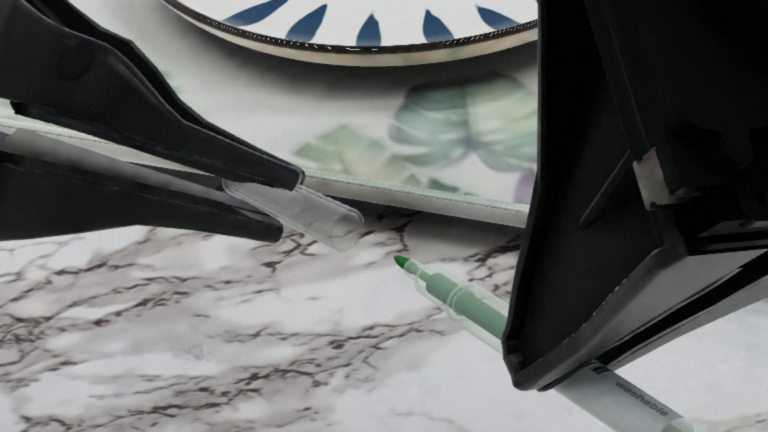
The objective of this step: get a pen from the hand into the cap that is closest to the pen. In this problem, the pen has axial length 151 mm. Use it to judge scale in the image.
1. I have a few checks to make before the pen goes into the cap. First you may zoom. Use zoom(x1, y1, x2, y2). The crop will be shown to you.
zoom(270, 130, 500, 360)
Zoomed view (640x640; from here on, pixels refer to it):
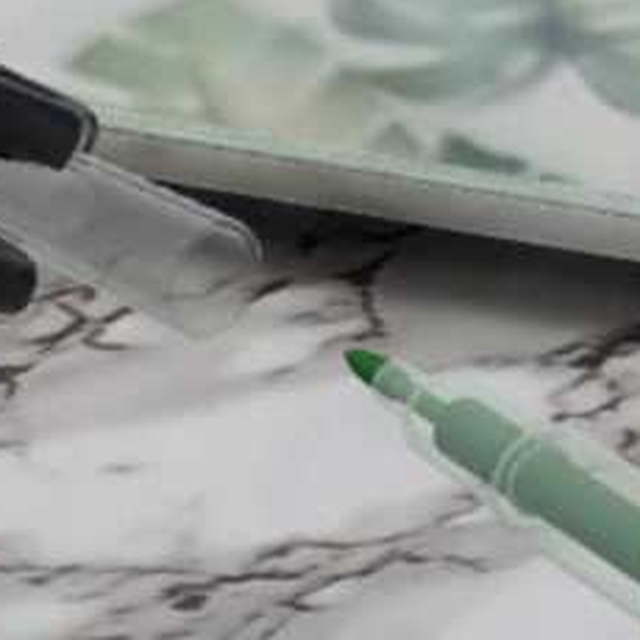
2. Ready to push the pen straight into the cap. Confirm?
No. Tilt the pen's rear end 5° up in the image and 7° farther from the camera, pivoting on its leading end. Then guide it straight in.
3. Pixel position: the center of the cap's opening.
(214, 280)
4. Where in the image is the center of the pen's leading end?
(346, 352)
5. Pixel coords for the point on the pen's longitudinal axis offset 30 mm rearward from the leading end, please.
(562, 494)
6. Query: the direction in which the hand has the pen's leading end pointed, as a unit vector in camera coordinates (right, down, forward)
[-0.55, -0.35, 0.76]
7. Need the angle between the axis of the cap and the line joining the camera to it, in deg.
47°
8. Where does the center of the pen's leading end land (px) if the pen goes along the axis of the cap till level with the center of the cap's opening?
(210, 285)
